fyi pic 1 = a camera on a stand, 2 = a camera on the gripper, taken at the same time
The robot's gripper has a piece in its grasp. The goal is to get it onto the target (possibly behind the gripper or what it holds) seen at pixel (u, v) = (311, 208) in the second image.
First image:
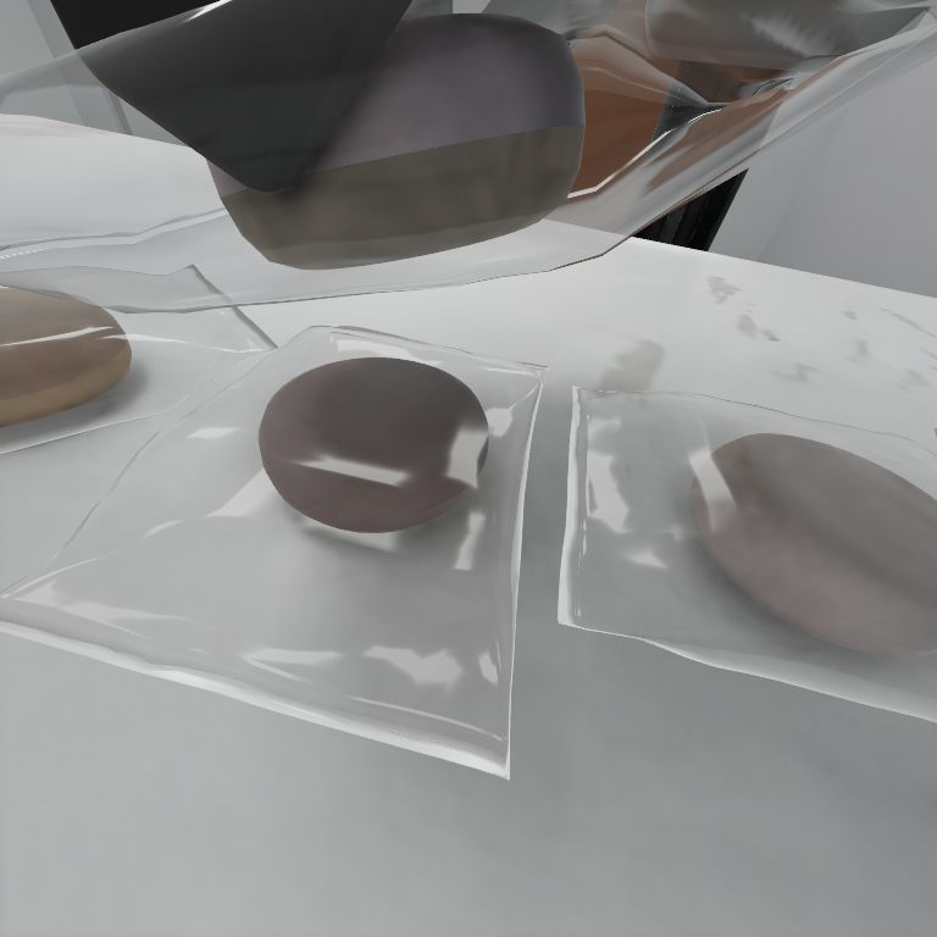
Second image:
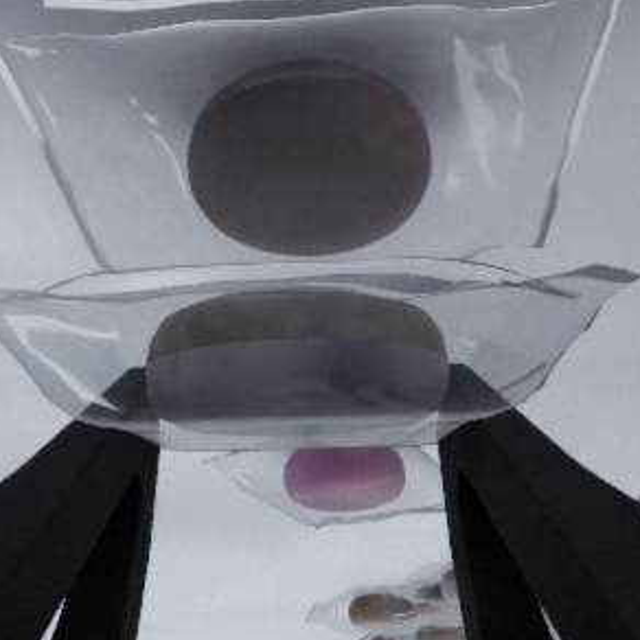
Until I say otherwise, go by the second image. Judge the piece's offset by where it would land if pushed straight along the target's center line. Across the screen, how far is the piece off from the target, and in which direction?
3.1 mm to the left
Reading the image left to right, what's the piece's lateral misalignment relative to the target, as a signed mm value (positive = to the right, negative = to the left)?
-3.1 mm
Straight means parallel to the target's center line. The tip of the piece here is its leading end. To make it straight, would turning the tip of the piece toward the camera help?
No
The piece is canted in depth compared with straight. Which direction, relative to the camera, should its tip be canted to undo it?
Away from the camera
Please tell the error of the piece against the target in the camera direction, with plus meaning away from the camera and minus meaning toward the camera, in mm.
-5.8 mm
